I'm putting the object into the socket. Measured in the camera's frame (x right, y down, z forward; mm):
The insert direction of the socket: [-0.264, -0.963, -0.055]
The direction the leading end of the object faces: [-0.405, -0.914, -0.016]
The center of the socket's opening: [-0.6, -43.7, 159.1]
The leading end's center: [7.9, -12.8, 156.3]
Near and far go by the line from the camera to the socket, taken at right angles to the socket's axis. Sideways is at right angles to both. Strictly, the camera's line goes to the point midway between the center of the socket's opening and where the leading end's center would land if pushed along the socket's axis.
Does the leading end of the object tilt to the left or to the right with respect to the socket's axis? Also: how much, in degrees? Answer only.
9 deg left

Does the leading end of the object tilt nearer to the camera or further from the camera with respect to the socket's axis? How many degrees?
2 deg further

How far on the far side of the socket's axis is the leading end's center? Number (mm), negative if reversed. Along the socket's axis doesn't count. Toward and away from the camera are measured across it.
-5
